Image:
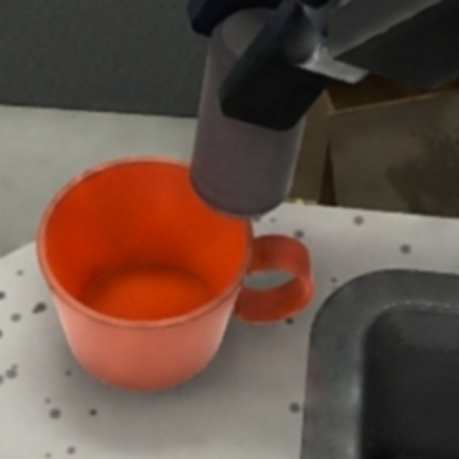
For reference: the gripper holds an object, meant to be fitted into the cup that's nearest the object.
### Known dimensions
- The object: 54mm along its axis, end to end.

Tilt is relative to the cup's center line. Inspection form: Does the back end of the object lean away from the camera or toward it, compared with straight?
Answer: The back end leans 5° away from the camera.
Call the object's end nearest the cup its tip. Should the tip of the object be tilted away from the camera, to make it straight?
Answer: Yes
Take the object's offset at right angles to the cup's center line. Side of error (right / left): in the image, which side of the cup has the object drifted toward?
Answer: Right
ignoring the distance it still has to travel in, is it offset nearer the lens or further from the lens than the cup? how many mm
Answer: further from the lens, 11.5 mm
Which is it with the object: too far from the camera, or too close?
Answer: Too far from the camera, 11.5 mm.
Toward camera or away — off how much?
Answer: 11.5 mm away from the camera.
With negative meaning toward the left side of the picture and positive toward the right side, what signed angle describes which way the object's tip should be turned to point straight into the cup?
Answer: +5°
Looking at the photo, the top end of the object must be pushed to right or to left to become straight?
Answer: left
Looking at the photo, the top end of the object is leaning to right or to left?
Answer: right
